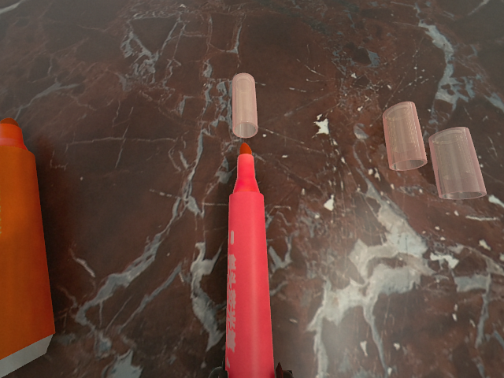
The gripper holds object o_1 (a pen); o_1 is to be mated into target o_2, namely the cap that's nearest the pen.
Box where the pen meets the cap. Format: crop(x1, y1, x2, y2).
crop(170, 80, 300, 210)
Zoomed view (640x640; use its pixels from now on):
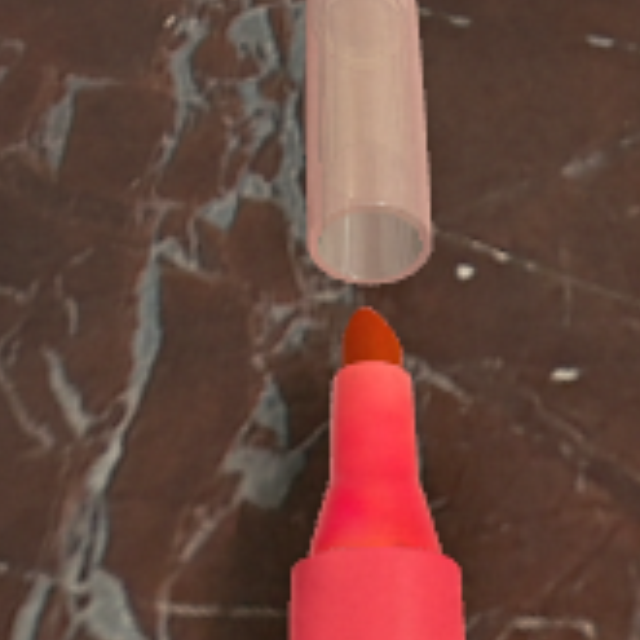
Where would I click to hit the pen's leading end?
x=370, y=321
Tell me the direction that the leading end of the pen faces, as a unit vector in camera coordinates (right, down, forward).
[-0.03, -0.94, 0.35]
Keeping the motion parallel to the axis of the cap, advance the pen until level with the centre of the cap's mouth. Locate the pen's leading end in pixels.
x=366, y=197
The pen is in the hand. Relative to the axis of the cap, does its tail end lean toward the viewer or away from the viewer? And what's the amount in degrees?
Toward, 2.7°
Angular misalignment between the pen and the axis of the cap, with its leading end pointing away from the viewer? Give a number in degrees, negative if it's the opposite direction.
2.7
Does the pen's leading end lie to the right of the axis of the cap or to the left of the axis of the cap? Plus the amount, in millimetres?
0 mm
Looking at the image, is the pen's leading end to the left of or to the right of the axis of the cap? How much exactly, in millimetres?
0 mm
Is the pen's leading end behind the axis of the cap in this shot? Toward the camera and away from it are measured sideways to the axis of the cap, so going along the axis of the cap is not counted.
No
